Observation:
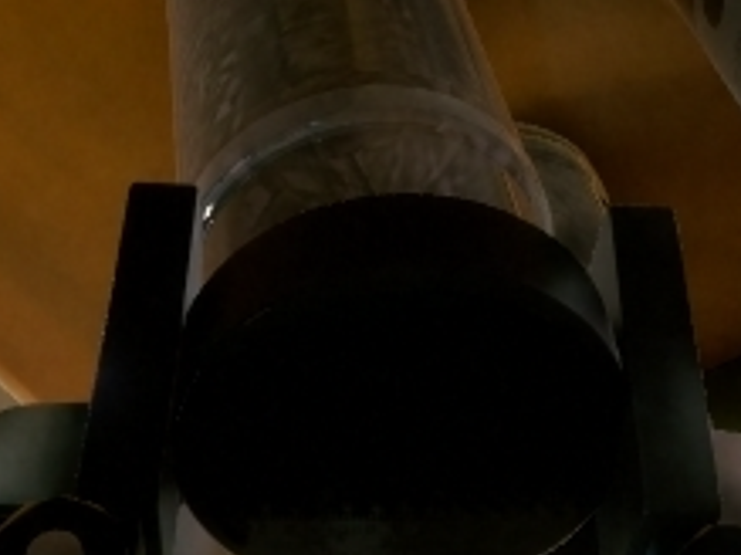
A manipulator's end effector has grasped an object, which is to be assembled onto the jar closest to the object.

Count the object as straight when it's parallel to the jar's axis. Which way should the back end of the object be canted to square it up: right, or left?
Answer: It should be canted right.
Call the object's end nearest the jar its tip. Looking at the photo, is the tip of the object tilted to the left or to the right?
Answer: To the right.
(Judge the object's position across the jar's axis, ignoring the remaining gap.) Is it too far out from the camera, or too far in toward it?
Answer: Too far in toward the camera, 2 mm.
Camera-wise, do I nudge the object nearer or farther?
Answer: farther
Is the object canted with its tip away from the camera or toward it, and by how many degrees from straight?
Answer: Tip away from the camera, 2°
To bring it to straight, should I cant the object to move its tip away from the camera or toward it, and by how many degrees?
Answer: Tip toward the camera, 2°
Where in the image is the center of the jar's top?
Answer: [371, 272]
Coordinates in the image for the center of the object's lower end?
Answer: [395, 366]
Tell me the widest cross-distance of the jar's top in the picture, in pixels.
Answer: 378
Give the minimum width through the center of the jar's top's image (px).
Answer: 287
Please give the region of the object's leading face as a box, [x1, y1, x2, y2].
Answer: [176, 192, 610, 515]
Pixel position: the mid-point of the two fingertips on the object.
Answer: [396, 239]
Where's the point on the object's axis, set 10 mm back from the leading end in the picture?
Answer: [402, 437]
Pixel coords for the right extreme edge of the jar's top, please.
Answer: [555, 230]
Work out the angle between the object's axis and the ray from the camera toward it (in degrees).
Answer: 43
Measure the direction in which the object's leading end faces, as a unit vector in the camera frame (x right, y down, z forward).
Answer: [-0.08, -0.55, 0.83]
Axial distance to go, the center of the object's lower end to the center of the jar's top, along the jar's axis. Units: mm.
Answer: 18 mm
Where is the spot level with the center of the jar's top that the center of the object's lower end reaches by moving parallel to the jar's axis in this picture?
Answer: [370, 256]
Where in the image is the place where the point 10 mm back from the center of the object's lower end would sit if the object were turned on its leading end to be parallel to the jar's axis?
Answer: [411, 437]
